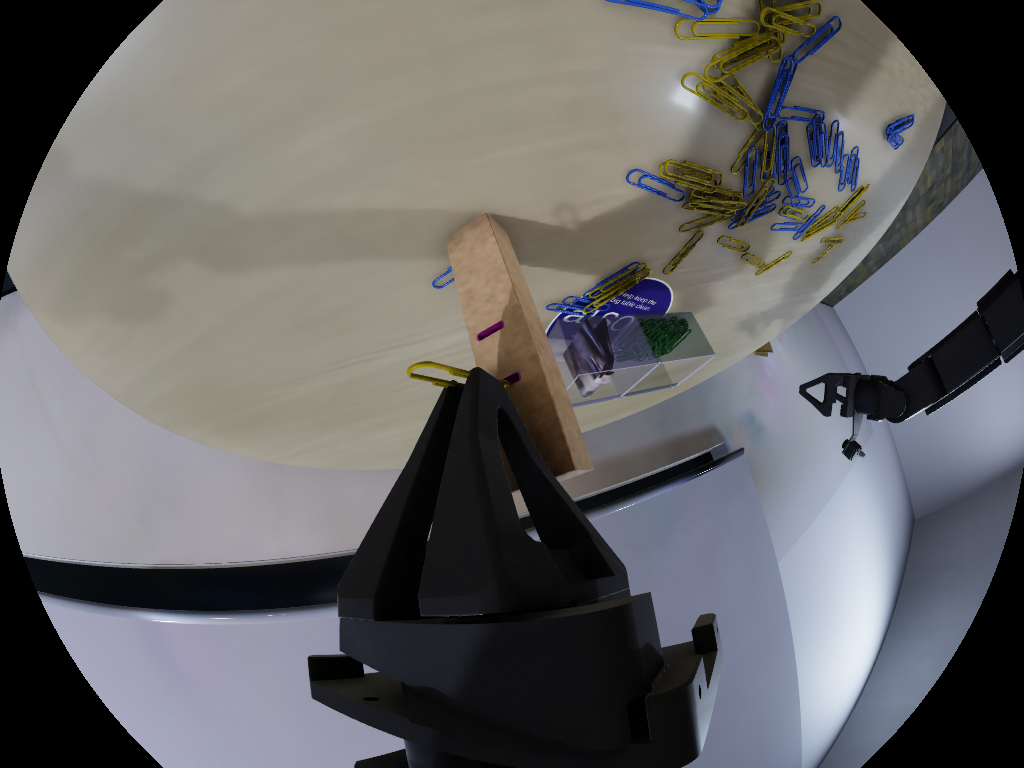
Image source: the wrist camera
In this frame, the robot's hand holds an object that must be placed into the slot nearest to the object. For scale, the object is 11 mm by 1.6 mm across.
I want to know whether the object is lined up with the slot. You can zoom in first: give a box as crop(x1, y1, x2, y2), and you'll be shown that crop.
crop(420, 330, 540, 450)
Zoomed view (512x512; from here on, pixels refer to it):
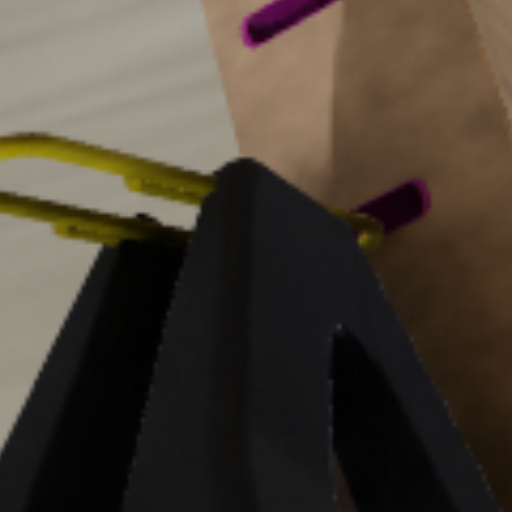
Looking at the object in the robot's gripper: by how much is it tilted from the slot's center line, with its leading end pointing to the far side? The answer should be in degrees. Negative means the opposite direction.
2.1
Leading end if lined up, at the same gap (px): (363, 225)
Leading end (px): (356, 253)
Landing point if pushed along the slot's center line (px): (356, 253)
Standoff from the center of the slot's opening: 0 mm
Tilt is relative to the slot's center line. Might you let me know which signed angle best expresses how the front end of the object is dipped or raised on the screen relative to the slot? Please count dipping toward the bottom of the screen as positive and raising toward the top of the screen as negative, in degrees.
-4.6°
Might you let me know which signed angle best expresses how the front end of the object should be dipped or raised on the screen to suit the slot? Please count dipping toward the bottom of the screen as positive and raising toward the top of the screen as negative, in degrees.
+4.6°
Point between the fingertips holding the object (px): (230, 222)
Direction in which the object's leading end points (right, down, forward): [0.50, 0.12, 0.86]
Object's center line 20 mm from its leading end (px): (226, 225)
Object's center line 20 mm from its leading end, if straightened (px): (227, 204)
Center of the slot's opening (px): (363, 225)
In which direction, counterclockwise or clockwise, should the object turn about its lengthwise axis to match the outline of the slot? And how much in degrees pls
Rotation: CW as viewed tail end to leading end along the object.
0.9° counterclockwise
